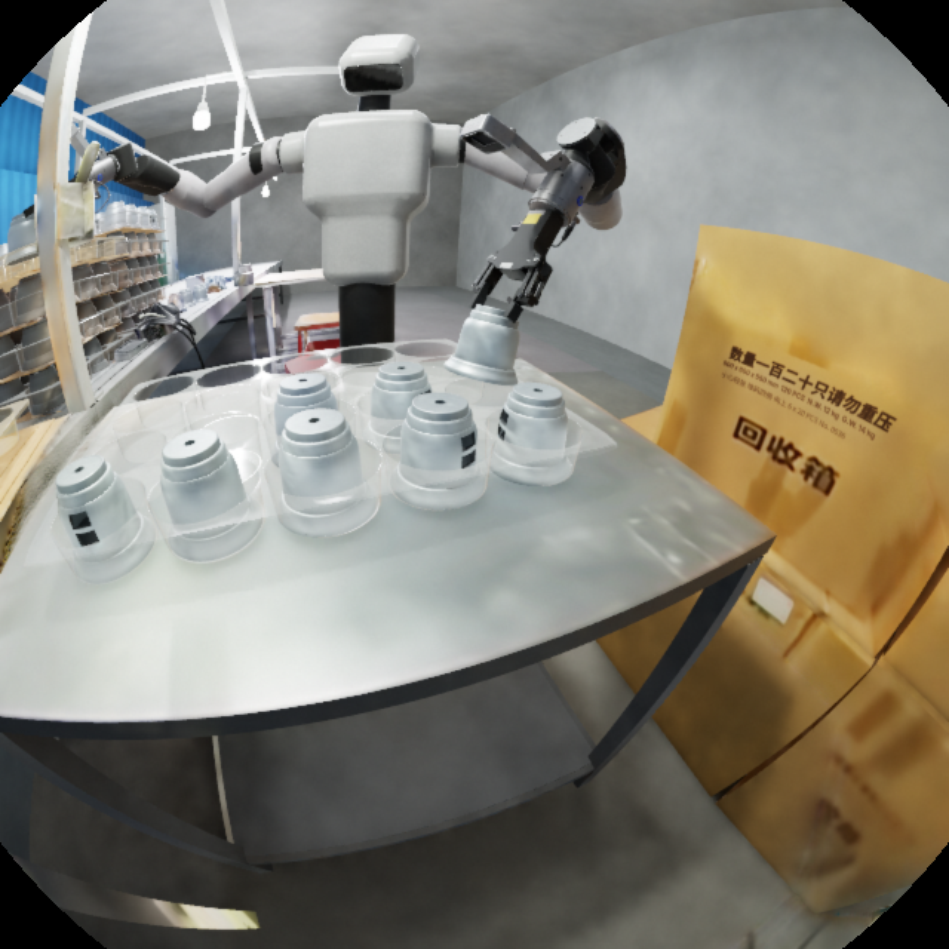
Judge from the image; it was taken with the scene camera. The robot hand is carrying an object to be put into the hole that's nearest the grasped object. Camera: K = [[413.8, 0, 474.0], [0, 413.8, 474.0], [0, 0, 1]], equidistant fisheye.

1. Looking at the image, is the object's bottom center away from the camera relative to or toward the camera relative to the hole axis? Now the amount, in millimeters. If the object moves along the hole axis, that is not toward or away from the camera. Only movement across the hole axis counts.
Unclear from this view: somewhere between 3 mm toward and 19 mm away. A closer look or another angle would help.
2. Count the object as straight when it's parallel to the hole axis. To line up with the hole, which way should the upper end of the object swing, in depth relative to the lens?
Toward the lens
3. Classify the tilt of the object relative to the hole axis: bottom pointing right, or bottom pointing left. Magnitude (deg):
left, 10°
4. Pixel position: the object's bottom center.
(480, 375)
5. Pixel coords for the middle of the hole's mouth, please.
(486, 390)
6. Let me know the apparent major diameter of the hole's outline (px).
83 px
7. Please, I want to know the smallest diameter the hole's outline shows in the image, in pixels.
28 px
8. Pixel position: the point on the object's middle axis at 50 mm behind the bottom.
(490, 335)
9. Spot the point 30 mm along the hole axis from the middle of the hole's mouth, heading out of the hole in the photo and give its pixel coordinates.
(488, 367)
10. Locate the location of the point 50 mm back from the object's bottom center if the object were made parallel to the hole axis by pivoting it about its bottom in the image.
(483, 334)
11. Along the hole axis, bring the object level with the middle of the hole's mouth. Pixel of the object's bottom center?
(479, 389)
